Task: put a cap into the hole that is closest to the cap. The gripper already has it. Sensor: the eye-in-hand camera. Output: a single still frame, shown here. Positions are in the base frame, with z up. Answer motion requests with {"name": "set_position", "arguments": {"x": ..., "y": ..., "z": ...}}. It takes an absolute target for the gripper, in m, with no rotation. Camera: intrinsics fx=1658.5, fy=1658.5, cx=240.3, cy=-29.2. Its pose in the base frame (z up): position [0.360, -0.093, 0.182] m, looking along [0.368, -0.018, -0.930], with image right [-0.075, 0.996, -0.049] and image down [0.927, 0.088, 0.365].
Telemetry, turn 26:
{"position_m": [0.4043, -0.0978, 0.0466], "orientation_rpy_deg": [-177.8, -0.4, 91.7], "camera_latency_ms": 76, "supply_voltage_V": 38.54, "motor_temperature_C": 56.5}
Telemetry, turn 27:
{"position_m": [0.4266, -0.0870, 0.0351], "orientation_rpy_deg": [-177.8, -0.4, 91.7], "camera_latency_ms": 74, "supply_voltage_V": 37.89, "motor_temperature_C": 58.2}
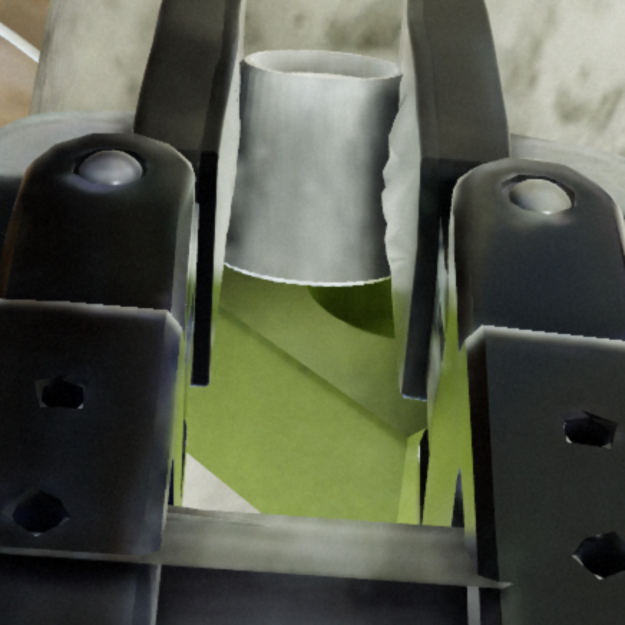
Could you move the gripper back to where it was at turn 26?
{"name": "set_position", "arguments": {"x": 0.4043, "y": -0.0978, "z": 0.0466}}
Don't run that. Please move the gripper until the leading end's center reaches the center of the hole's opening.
{"name": "set_position", "arguments": {"x": 0.4345, "y": -0.0767, "z": 0.0251}}
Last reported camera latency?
74 ms
